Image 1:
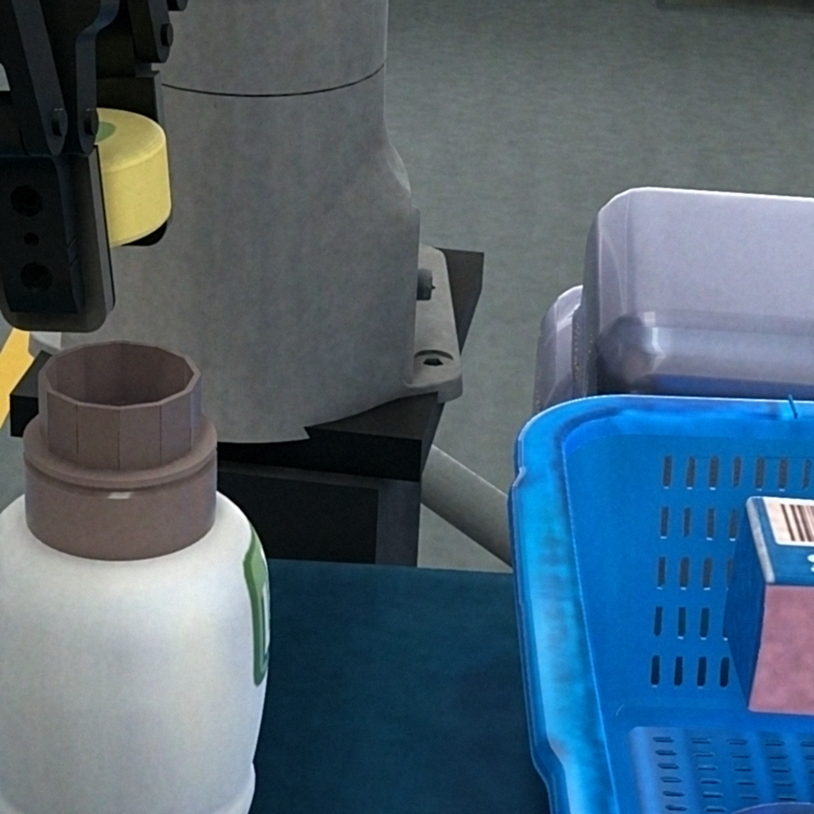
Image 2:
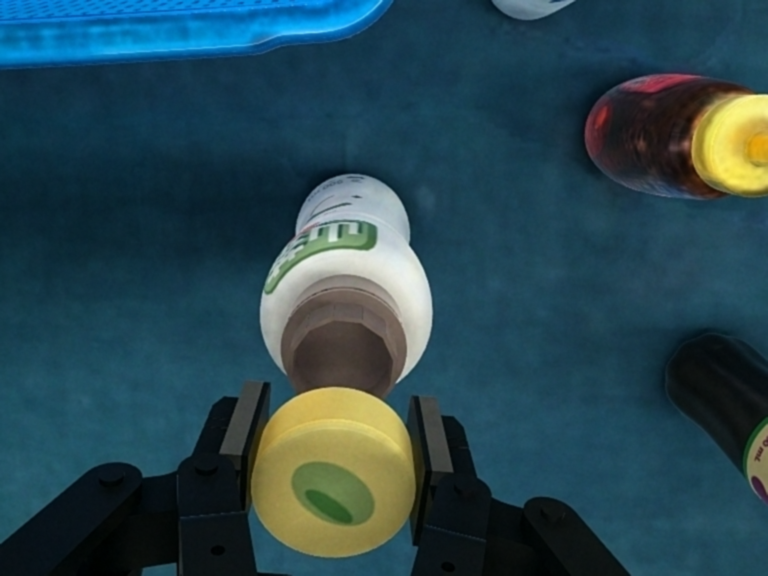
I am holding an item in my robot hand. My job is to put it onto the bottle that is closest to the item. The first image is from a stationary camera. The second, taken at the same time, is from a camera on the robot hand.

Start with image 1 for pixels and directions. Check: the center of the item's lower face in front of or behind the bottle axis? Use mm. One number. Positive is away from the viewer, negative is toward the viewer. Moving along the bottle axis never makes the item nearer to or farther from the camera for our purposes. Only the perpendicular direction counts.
2
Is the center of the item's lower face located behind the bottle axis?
yes
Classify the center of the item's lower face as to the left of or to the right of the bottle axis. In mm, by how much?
left, 9 mm
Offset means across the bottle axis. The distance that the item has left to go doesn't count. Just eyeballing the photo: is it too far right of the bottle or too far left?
It's too far left.
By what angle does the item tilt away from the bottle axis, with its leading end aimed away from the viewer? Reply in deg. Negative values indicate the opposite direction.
-1
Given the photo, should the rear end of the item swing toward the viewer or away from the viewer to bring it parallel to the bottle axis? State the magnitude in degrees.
toward, 1 degree
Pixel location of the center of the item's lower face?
(74, 219)
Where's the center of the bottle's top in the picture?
(119, 373)
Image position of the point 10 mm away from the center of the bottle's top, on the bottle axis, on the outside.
(119, 331)
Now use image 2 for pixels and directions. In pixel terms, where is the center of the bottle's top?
(342, 368)
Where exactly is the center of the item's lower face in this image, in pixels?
(336, 451)
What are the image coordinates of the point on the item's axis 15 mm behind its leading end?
(333, 486)
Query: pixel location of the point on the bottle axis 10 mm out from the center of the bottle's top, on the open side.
(341, 381)
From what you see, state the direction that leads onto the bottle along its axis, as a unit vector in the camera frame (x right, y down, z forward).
[-0.03, -0.28, 0.96]
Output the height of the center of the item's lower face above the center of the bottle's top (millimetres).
34 mm
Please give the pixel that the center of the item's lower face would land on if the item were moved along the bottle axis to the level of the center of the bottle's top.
(340, 395)
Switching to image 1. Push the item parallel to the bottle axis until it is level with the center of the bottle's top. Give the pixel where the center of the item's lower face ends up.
(77, 369)
